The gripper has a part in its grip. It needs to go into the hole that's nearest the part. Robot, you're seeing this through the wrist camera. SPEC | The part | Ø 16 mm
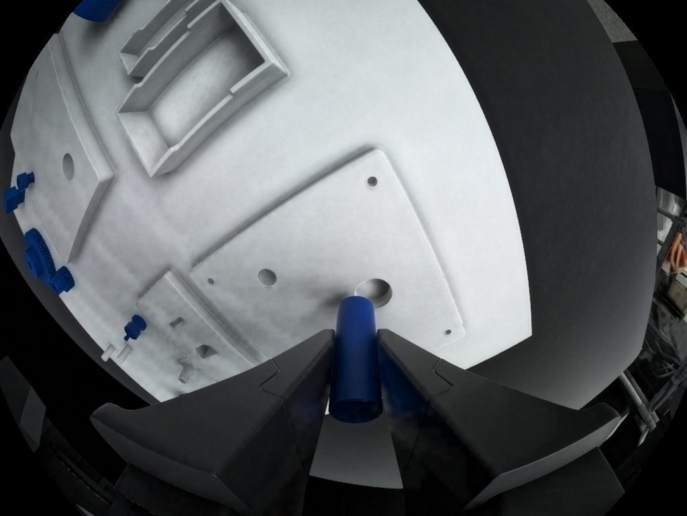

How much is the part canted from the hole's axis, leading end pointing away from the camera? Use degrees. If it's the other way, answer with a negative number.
1
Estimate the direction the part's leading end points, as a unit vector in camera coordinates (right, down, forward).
[0.03, -0.46, 0.89]
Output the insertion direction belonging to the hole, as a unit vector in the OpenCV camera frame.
[0.03, -0.47, 0.88]
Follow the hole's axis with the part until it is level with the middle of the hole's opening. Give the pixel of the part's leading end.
(355, 297)
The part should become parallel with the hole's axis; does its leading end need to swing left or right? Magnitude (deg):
0°
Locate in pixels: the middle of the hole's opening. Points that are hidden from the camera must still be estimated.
(373, 294)
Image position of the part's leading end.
(355, 310)
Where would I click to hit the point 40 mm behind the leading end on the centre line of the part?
(355, 388)
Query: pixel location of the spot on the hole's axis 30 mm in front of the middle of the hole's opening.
(378, 342)
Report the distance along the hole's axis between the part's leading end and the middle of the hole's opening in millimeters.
9.3 mm
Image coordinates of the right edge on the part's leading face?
(374, 308)
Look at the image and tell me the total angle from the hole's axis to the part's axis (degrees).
1°
